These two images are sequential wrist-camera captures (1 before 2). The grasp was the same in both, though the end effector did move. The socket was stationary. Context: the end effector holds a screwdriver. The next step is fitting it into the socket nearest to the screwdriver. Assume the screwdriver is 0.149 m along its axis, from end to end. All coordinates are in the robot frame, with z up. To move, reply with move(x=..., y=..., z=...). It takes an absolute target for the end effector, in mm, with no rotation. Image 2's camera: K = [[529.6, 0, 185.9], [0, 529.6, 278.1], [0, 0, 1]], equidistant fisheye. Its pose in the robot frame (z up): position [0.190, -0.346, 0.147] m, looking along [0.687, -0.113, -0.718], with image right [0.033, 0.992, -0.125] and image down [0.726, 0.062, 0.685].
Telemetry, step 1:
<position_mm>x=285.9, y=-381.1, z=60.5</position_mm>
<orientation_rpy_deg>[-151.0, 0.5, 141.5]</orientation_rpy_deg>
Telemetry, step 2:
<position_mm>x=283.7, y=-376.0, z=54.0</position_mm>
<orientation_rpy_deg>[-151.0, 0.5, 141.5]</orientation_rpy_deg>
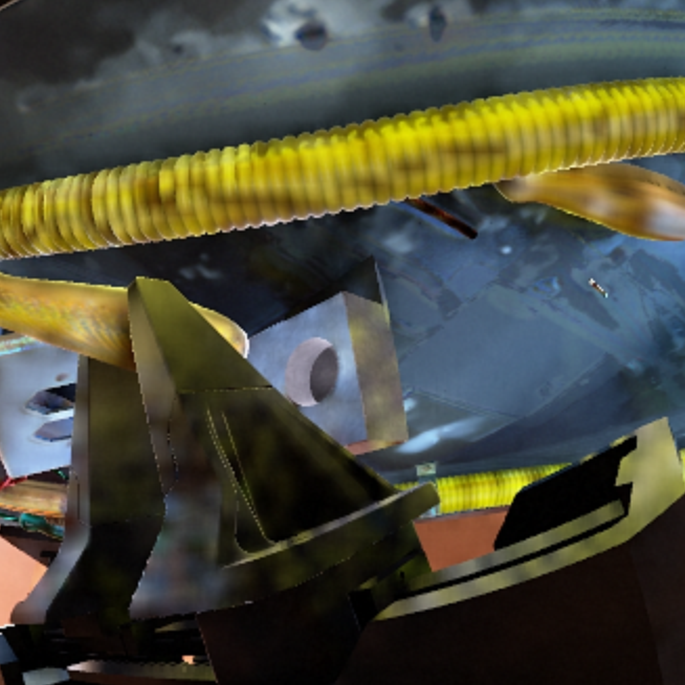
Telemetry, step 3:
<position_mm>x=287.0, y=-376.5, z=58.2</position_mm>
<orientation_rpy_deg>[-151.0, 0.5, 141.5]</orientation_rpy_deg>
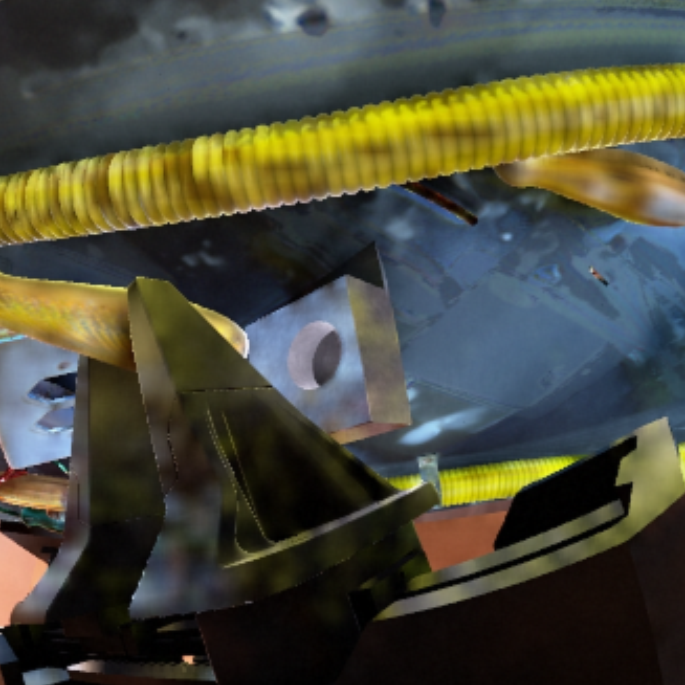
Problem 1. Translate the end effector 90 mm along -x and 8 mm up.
move(x=197.0, y=-376.5, z=66.2)
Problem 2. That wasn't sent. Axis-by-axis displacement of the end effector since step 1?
x=1.1, y=4.6, z=-2.3
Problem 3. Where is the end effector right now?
x=287.0, y=-376.5, z=58.2
